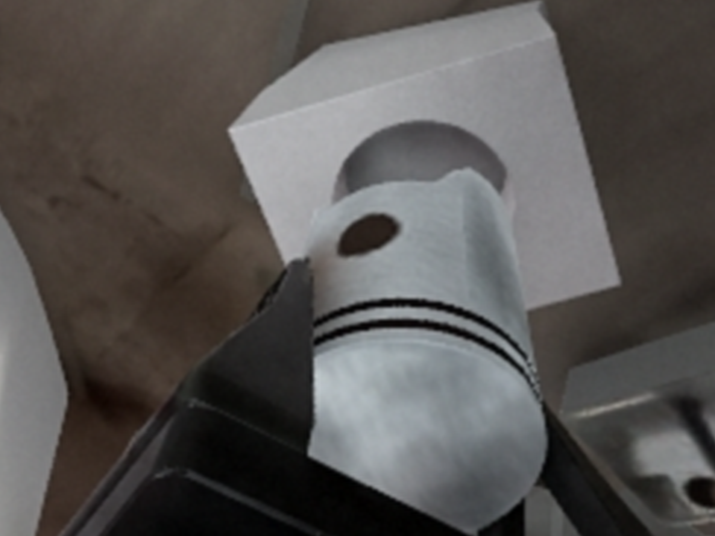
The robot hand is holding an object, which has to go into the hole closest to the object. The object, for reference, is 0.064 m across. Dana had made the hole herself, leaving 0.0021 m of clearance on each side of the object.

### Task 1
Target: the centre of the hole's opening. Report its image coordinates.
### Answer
(423, 206)
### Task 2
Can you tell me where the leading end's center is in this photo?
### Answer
(412, 240)
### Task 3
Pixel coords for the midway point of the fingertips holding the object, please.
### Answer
(407, 342)
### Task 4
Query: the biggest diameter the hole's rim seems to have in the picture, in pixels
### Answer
182
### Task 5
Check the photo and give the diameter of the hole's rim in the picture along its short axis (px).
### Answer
164
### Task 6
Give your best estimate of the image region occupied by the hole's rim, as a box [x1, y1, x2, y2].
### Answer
[332, 120, 514, 286]
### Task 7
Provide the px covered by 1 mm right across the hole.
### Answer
2.7
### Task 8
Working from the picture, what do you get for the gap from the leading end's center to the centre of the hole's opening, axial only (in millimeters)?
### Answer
37.3
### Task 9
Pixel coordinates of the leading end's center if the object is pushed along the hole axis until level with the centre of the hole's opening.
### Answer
(416, 189)
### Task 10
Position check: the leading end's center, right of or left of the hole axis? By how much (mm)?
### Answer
3.1 mm left
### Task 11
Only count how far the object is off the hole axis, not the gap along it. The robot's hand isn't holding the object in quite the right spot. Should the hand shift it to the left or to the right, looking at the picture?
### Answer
It should shift it to the right.
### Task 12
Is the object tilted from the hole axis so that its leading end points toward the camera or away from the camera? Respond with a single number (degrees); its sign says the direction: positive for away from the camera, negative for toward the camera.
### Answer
-8
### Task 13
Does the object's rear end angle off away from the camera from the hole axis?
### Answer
yes
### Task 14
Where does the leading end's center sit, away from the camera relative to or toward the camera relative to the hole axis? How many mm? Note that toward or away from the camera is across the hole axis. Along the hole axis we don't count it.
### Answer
6.7 mm toward
